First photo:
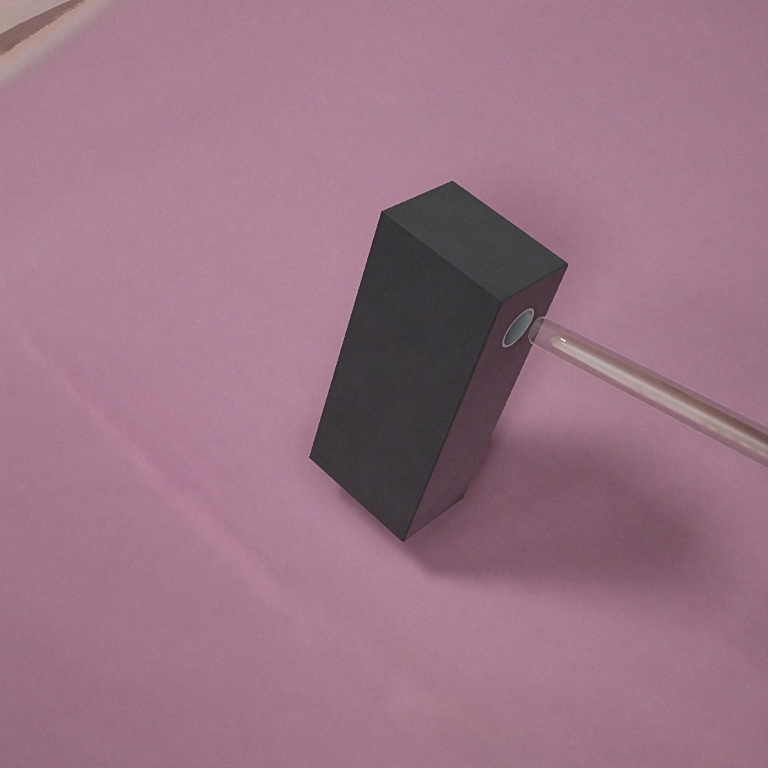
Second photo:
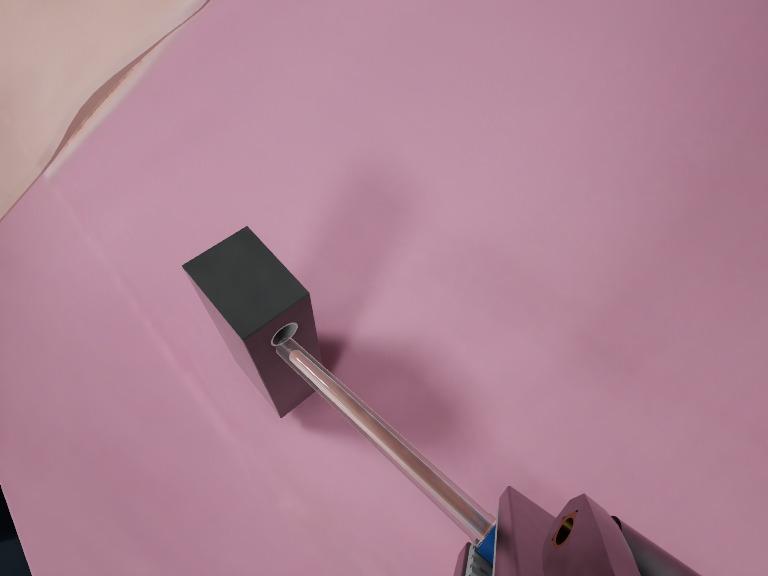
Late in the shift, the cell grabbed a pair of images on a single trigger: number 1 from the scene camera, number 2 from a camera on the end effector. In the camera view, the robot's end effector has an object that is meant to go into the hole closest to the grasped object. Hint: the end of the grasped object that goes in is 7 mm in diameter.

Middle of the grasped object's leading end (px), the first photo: (534, 328)
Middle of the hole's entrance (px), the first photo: (518, 327)
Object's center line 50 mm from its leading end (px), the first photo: (738, 432)
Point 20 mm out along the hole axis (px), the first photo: (584, 378)
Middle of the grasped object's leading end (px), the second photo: (282, 344)
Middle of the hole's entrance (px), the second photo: (284, 334)
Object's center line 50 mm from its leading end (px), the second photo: (393, 445)
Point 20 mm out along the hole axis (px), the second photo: (320, 375)
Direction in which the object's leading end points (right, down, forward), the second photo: [-0.72, -0.53, 0.45]
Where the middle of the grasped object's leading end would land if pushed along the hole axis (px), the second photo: (273, 333)
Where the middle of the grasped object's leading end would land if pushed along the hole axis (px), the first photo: (517, 314)
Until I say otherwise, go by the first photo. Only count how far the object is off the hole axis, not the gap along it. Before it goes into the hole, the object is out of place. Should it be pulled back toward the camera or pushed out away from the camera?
Pushed out
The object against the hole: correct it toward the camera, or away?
away
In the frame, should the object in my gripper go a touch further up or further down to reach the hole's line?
down
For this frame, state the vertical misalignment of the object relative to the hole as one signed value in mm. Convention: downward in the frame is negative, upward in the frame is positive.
+2.2 mm
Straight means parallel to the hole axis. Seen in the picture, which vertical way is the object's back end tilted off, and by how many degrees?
Up, 9°
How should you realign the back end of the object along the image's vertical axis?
Tilt it down
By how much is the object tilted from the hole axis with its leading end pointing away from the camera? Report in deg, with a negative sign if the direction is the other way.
2
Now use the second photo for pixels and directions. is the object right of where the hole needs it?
no
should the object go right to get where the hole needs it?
yes
